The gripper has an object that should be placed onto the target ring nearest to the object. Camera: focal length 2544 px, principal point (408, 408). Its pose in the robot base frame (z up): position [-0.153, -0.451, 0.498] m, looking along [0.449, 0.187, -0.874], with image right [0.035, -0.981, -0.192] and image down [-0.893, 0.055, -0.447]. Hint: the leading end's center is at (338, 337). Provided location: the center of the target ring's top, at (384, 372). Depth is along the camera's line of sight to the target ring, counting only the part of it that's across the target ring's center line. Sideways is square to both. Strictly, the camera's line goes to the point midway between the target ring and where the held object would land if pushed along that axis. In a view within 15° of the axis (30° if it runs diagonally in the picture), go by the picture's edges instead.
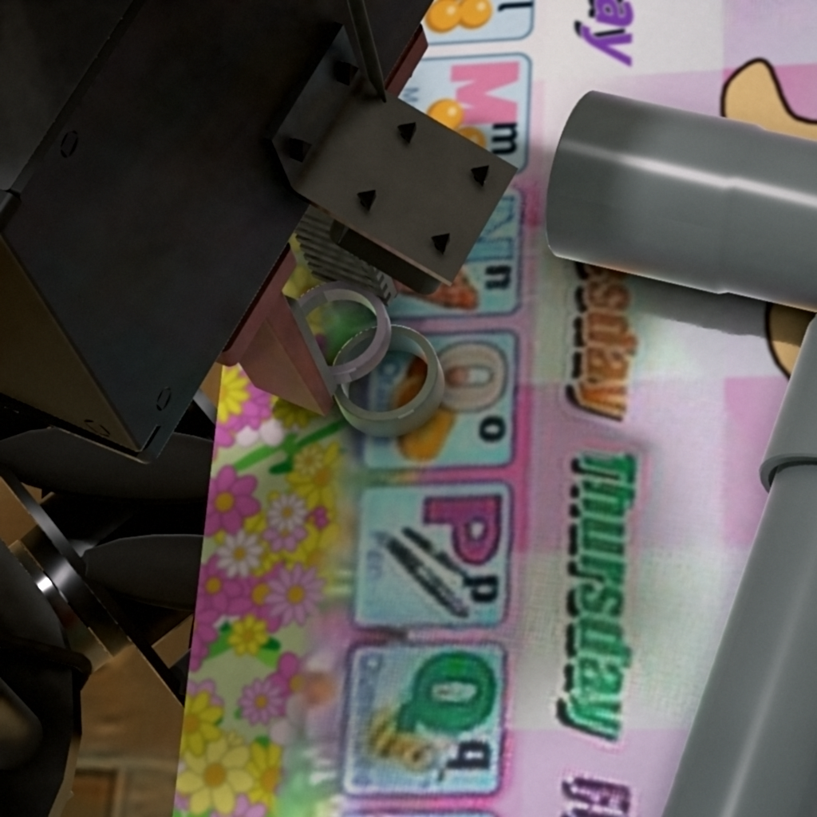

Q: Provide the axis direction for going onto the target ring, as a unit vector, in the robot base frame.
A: [0.00, 0.00, -1.00]

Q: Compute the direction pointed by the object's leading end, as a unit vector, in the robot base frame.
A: [0.00, 0.01, -1.00]

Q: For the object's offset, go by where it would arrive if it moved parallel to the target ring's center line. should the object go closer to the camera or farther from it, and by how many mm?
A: closer to the camera, 11.9 mm

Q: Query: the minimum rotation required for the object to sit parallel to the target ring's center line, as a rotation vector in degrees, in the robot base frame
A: [-1, 0, 0]

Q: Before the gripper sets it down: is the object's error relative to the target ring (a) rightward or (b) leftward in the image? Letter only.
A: b

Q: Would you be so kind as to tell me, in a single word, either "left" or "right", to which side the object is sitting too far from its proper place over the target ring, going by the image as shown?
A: left

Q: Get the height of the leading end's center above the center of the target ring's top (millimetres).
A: 1.8

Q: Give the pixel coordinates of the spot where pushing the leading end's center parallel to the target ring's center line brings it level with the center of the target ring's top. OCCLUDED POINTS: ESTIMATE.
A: (340, 341)
